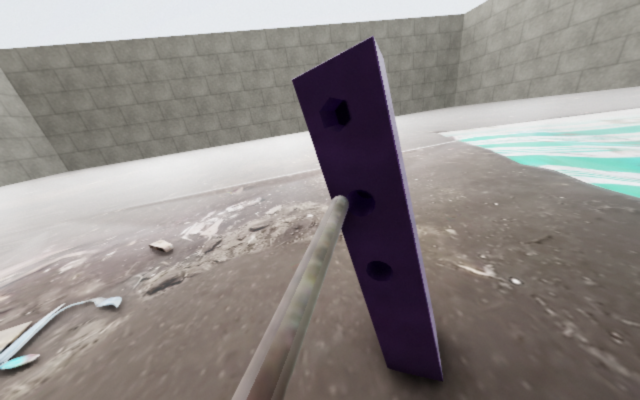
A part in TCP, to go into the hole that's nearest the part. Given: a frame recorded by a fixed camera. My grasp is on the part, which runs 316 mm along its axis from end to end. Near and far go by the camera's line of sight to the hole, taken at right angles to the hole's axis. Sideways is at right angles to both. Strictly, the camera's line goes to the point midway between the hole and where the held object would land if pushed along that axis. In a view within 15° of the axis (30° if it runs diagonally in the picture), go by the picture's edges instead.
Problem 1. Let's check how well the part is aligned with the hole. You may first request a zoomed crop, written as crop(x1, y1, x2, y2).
crop(270, 140, 390, 260)
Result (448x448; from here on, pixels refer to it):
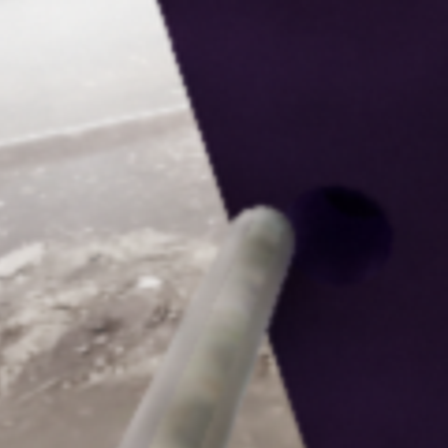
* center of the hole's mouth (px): [335, 237]
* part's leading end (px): [265, 227]
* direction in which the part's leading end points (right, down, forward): [0.28, -0.50, 0.82]
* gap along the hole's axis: 2 mm
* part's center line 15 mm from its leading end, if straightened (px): [222, 292]
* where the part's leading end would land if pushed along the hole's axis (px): [271, 219]
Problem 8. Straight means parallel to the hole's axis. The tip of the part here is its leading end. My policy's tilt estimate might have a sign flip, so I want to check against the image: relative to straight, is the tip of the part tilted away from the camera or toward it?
The tip is tilted toward the camera.
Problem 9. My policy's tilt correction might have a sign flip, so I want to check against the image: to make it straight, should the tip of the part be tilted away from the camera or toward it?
The tip should be tilted away from the camera.
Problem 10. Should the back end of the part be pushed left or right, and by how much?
Left, 6°
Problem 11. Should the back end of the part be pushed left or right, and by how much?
Left, 6°
